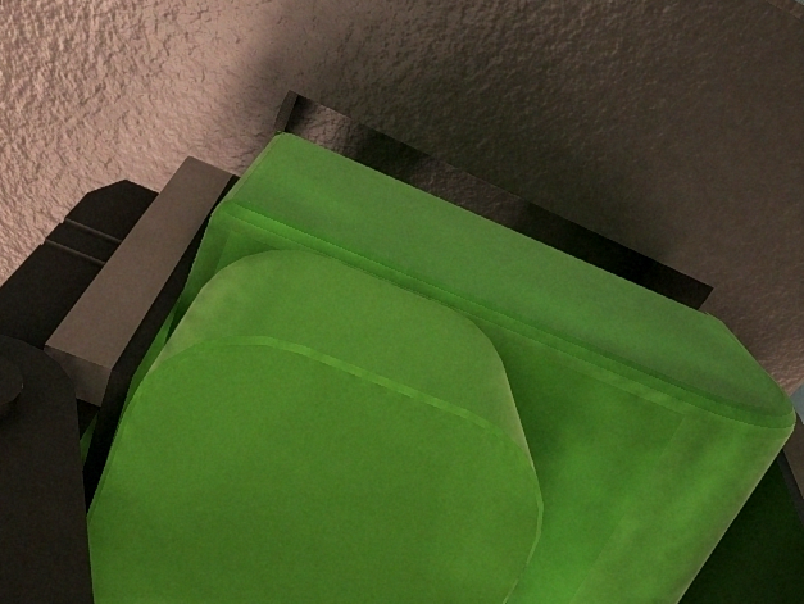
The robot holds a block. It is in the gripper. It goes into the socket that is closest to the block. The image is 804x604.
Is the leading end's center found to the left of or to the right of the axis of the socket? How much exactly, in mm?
right, 1 mm
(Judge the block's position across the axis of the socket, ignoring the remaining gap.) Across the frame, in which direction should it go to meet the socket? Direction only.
left
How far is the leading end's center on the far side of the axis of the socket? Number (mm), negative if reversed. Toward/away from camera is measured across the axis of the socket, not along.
0
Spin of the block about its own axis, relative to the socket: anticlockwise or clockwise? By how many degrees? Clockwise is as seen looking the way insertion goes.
anticlockwise, 1 deg
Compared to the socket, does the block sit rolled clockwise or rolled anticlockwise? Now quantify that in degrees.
anticlockwise, 1 deg
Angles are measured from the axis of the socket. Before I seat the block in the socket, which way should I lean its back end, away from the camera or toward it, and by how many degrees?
Away from the camera, by 14 degrees.
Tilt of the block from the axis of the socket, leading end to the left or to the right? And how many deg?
left, 5 deg
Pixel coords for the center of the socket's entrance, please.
(410, 360)
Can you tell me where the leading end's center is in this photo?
(406, 425)
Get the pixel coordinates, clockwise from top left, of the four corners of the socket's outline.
(287, 88), (715, 288), (497, 555), (160, 419)
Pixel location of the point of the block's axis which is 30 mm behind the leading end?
(412, 562)
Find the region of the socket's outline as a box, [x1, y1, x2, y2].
[160, 88, 715, 555]
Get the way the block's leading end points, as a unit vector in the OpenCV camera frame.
[0.00, -0.34, 0.94]
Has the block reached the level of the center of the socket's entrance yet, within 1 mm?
no
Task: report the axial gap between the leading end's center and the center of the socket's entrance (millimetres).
15 mm
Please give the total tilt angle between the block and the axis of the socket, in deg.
15 deg
